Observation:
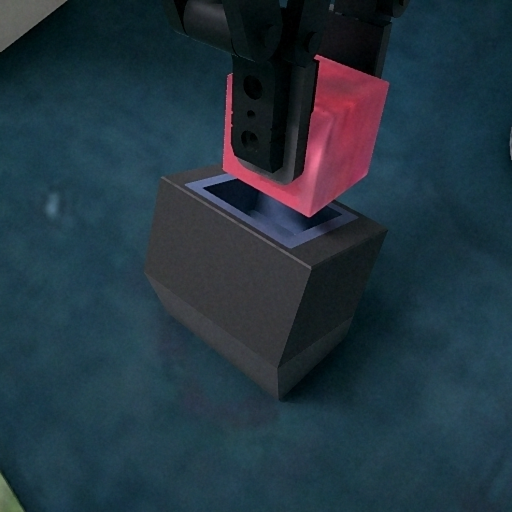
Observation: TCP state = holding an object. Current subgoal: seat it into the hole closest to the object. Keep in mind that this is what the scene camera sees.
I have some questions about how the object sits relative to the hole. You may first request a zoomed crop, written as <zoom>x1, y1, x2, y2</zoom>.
<zoom>150, 80, 430, 360</zoom>
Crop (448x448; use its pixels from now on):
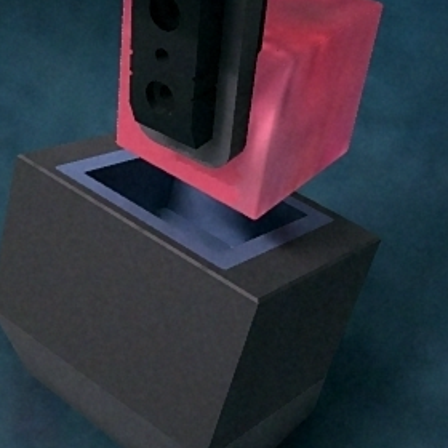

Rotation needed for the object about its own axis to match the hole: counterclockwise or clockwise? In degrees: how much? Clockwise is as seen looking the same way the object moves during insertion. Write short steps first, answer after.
Across its leading end, its midline runs from (167, 114) to (304, 184)
Matched to the hole, that would run from (168, 113) to (303, 185)
So it's rolled about 1° counterclockwise
=> 1 deg clockwise

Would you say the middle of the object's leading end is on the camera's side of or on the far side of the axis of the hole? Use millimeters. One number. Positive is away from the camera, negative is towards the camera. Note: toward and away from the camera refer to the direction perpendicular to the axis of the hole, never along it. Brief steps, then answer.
Leading end at (233, 148), hole at (198, 194)
Gap along the axis ≈ 13.4 mm
Pushed straight in, it lands at (216, 203)
Its miss has a component of 4.0 px towards the camera
Scale that way ≈ 1.87 px/mm
Offset = 4.0 / 1.87 = 2.1 mm
=> -2.1

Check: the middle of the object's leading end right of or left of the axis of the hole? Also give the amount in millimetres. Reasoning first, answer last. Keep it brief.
Leading end at (233, 148), hole at (198, 194)
Gap along the axis ≈ 13.4 mm
Pushed straight in, it lands at (216, 203)
Its miss has a component of 20.0 px right
Scale that way ≈ 4.55 px/mm
Offset = 20.0 / 4.55 = 4.4 mm
=> 4.4 mm right

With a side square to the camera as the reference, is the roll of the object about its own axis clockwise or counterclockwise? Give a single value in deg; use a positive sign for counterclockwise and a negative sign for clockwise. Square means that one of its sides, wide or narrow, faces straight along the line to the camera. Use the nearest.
-32

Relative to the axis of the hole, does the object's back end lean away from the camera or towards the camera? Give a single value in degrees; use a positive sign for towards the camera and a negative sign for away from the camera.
13

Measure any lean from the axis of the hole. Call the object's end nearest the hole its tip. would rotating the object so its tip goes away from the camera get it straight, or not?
no

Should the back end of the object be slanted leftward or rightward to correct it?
It should be slanted rightward.

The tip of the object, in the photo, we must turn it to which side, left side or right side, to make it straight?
left

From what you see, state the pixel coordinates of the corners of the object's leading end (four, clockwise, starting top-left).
(115, 144), (215, 86), (348, 151), (255, 221)

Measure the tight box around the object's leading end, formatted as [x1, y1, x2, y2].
[115, 86, 348, 221]

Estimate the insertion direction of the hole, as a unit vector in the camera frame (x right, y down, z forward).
[-0.24, 0.84, 0.49]

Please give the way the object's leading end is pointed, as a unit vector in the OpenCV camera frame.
[-0.08, 0.74, 0.66]

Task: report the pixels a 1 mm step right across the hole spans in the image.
4.5

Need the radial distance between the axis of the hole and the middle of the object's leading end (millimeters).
4.9
